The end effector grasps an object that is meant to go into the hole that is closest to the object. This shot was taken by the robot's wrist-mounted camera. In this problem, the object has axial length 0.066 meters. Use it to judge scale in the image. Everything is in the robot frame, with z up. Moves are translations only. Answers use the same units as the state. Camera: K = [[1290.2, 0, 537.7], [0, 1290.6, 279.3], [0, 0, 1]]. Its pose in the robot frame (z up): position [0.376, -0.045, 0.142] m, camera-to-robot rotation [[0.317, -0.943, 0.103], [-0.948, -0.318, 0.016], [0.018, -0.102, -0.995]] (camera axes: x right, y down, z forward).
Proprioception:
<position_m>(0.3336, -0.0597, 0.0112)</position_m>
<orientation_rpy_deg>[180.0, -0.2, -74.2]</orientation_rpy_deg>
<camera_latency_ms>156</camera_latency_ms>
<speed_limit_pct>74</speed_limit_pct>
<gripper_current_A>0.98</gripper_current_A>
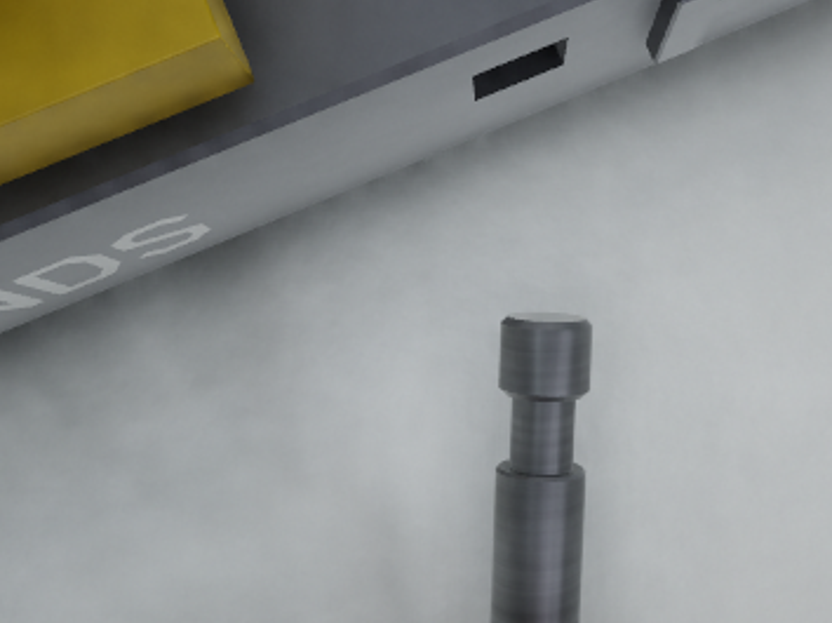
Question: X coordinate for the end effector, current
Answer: 0.3336 m
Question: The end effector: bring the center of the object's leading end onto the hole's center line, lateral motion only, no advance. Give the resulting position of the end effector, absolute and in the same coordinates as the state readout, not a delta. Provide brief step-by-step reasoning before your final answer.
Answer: Now at (0.3336, -0.0597, 0.0112)
Move by (0.0048, -0.0052, -0.0079)
x: 0.3336 + 0.0048 = 0.3384
y: -0.0597 - 0.0052 = -0.0649
z: 0.0112 - 0.0079 = 0.0033
Final answer: (0.3384, -0.0649, 0.0033)
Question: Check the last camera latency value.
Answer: 156 ms
